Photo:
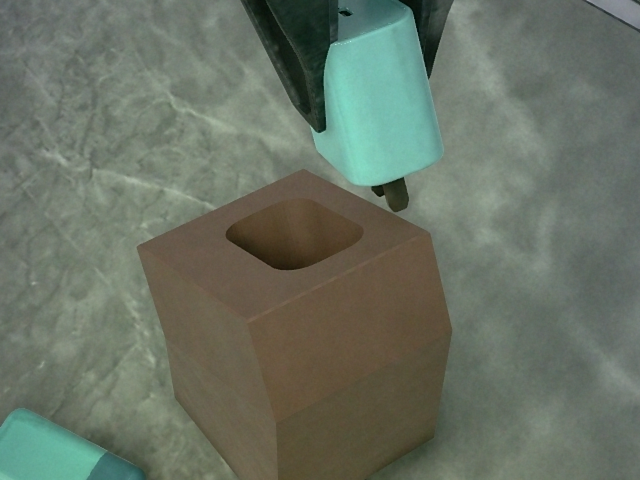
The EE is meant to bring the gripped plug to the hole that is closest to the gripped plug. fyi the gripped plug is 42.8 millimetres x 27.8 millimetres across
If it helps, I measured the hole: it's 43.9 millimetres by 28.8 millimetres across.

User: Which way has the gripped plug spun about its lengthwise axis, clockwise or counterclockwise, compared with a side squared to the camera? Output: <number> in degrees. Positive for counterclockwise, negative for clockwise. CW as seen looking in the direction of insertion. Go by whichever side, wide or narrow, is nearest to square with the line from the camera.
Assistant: +16
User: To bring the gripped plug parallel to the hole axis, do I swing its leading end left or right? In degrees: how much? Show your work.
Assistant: Leading end at (392, 202)
50 mm back along its center line: (351, 38)
If it were straight, that would be at (353, 38)
The difference has a component of 1.6 px left
At about 3.74 px/mm, that's 1.6 / 3.74 = 0.4 mm
Its tail end leans asin(0.4 / 50) = 0° that way
=> 0 degrees
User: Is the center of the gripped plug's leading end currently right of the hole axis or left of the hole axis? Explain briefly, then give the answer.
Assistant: Leading end at (392, 202), hole at (293, 232)
Gap along the axis ≈ 2.5 mm
Pushed straight in, it lands at (393, 210)
Its miss has a component of 103.0 px right
Scale that way ≈ 3.55 px/mm
Offset = 103.0 / 3.55 = 29.0 mm
=> right
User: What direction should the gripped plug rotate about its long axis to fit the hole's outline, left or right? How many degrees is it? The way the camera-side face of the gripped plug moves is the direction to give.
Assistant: right, 11 degrees
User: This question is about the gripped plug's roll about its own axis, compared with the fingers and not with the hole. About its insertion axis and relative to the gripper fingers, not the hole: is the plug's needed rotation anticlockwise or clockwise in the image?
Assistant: anticlockwise
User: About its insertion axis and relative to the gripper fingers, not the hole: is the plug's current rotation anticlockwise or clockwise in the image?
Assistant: clockwise
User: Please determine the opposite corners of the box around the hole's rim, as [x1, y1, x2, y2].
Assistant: [226, 198, 363, 270]
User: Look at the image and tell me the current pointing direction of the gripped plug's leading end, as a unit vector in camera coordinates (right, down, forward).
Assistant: [0.24, 0.87, 0.44]
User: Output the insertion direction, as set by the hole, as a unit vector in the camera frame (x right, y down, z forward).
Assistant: [0.23, 0.87, 0.44]
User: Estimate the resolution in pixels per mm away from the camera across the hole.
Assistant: 1.5
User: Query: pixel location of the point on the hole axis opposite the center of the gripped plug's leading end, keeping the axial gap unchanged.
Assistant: (291, 225)
